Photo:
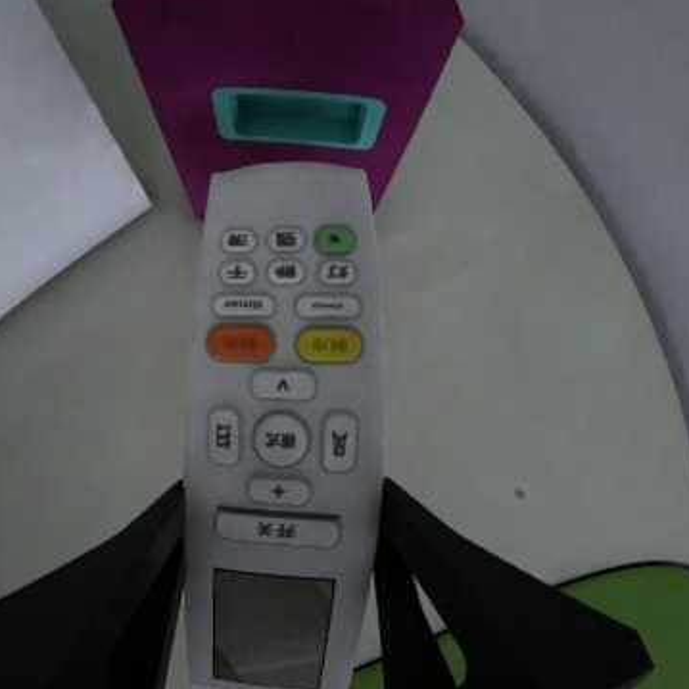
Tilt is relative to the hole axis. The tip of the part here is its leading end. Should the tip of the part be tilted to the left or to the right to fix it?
The tip should be tilted to the right.
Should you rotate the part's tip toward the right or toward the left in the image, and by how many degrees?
Toward the right, 4°
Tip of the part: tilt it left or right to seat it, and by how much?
Right by 4°
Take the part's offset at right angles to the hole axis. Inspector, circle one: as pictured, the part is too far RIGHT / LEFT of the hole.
Left
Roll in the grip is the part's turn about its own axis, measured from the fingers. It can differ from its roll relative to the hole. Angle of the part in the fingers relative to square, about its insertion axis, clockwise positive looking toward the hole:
-8°
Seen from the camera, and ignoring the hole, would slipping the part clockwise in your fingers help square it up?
Yes
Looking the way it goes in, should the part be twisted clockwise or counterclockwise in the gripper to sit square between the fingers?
It should be twisted clockwise in the gripper.
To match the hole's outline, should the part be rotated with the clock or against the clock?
with
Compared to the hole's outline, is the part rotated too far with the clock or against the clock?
against
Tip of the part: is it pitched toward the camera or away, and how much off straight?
Toward, 8°
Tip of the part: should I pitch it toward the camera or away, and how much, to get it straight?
Away, 8°
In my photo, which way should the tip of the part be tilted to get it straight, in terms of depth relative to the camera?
Away from the camera
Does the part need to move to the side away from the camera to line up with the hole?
Yes
